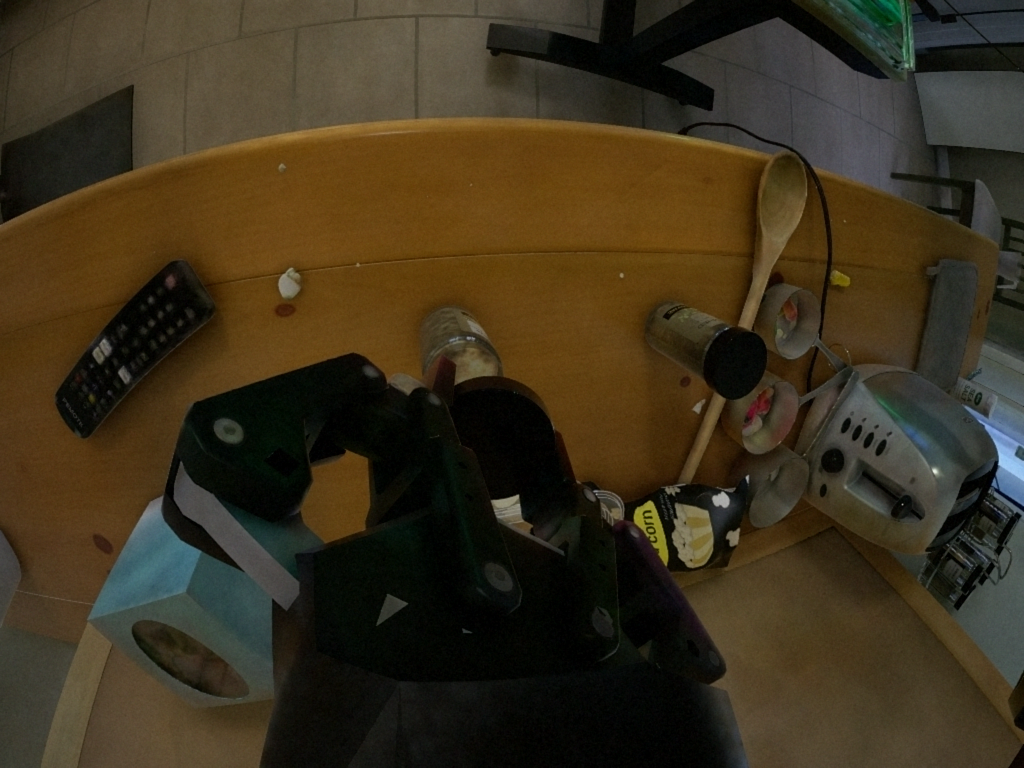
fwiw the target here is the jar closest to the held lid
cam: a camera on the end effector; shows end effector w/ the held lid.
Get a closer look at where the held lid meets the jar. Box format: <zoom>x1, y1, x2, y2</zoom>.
<zoom>370, 290, 590, 510</zoom>
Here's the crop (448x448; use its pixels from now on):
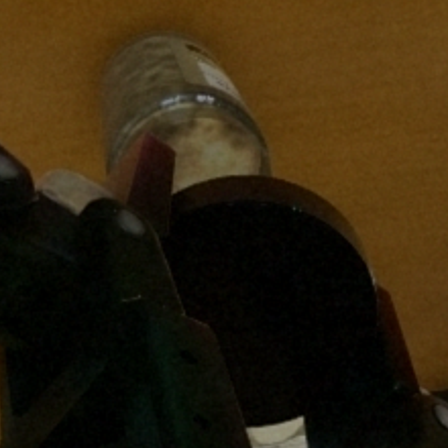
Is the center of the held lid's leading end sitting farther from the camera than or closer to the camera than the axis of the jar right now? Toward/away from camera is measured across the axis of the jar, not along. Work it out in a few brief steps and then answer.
Leading end at (244, 291), jar at (196, 193)
Gap along the axis ≈ 53.8 mm
Pushed straight on, it lands at (200, 176)
Its miss has a component of 15.0 px closer to the camera
Scale that way ≈ 4.11 px/mm
Offset = 15.0 / 4.11 = 3.6 mm
=> closer
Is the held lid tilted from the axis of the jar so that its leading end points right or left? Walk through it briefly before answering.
Leading end at (244, 291)
10 mm back along its center line: (245, 323)
If it were straight, that would be at (255, 321)
The difference has a component of 10.0 px left
At about 6.26 px/mm, that's 10.0 / 6.26 = 1.6 mm
Its tail end leans asin(1.6 / 10) = 9° that way, so its leading end points right
=> right
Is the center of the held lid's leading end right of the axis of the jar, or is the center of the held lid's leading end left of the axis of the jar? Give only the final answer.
right
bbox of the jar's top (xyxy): [116, 118, 274, 265]
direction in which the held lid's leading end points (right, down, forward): [-0.06, -0.40, 0.92]
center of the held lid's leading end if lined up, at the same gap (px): (237, 313)
